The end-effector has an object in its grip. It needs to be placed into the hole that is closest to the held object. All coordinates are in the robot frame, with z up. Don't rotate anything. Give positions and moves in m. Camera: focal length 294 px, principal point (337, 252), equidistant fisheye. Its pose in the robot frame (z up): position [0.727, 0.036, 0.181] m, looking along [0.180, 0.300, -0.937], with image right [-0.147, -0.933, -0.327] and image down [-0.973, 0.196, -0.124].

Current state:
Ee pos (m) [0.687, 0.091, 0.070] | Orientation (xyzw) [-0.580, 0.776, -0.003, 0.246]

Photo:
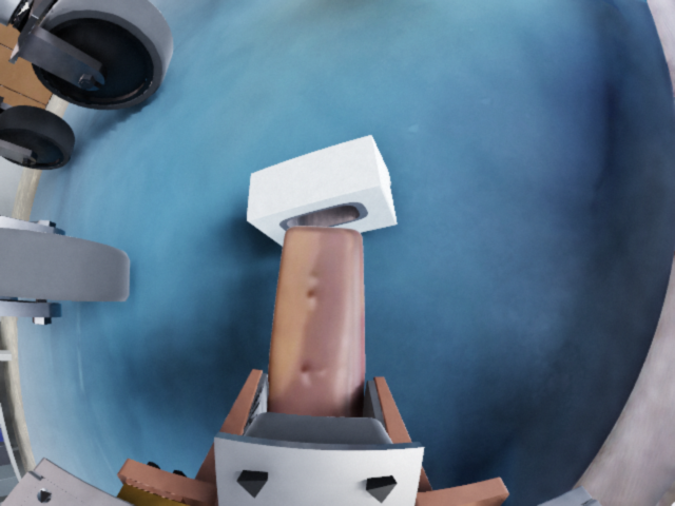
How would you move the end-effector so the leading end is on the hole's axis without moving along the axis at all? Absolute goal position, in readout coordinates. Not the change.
[0.685, 0.095, 0.060]
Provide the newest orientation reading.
[-0.580, 0.776, -0.003, 0.246]
